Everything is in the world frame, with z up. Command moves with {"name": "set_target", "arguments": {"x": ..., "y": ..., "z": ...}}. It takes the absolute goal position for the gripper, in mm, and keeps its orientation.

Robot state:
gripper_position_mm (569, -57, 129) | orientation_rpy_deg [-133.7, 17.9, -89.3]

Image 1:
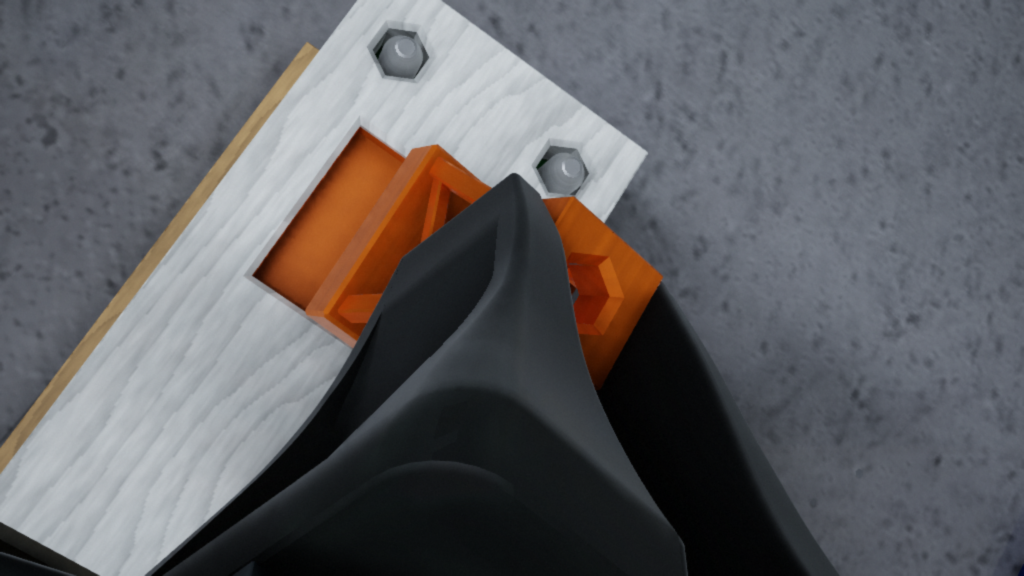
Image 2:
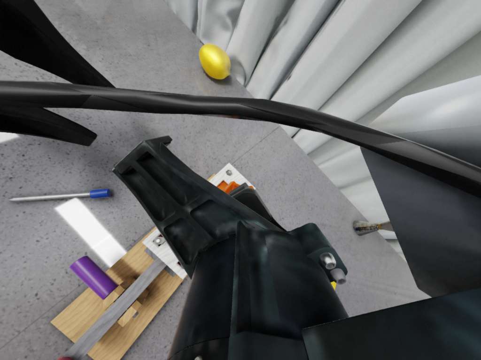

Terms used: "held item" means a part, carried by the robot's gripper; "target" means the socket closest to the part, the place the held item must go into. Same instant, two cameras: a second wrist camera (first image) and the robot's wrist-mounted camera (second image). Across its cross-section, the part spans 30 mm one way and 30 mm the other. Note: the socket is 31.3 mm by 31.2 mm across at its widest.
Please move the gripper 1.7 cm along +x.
{"name": "set_target", "arguments": {"x": 586, "y": -57, "z": 129}}
